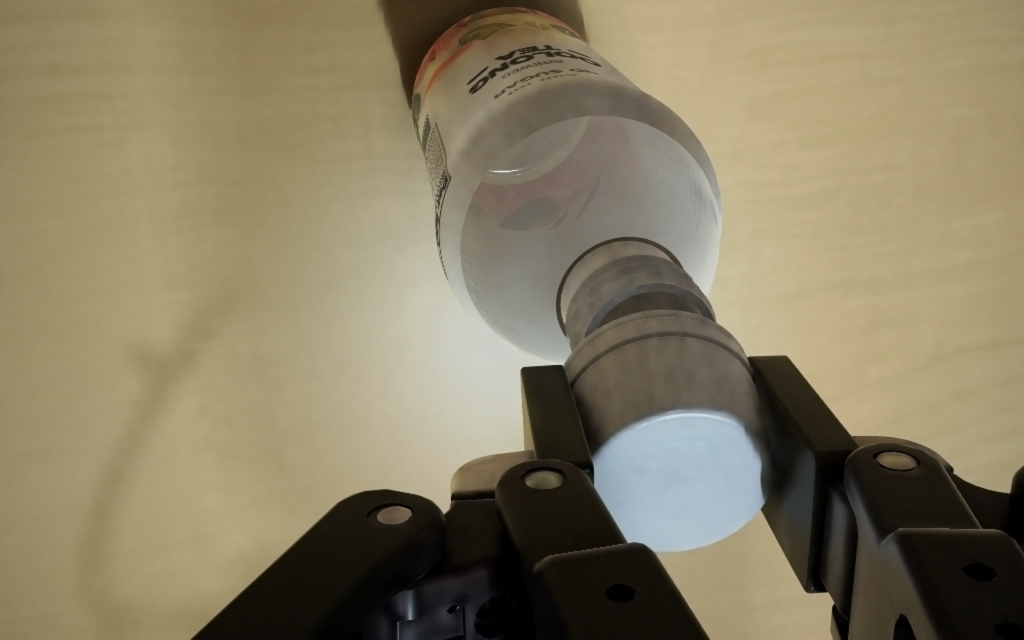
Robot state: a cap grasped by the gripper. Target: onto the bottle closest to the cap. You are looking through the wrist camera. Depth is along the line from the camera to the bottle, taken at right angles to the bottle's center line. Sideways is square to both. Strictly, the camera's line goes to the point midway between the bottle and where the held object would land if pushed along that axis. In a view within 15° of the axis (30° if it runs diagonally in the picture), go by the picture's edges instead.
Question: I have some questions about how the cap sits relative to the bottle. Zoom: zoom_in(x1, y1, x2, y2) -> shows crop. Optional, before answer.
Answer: zoom_in(530, 220, 840, 530)
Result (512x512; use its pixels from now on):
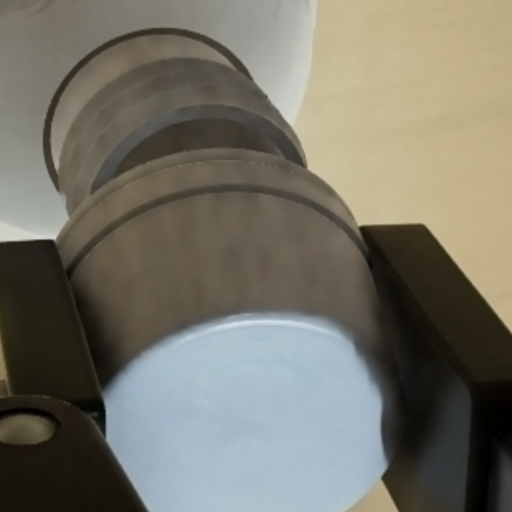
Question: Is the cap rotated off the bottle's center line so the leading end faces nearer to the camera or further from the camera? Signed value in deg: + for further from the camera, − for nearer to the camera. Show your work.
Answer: Leading end at [202, 280]
20 mm back along its center line: [239, 415]
If it were straight, that would be at [259, 386]
The difference has a component of 17.8 px further from the camera
At about 8.94 px/mm, that's 17.8 / 8.94 = 2.0 mm
Its back end leans asin(2.0 / 20) = 6° that way, so its leading end points nearer to the camera
Answer: -6
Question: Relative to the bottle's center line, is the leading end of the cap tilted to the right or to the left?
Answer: Right
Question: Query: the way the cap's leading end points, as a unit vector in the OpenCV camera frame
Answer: [-0.05, -0.56, 0.83]
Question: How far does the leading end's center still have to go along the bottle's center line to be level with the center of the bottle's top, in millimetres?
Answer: 13.9 mm
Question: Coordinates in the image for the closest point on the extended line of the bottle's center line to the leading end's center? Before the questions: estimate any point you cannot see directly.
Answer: [233, 270]
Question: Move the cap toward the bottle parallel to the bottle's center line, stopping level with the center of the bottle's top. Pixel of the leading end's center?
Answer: [169, 219]
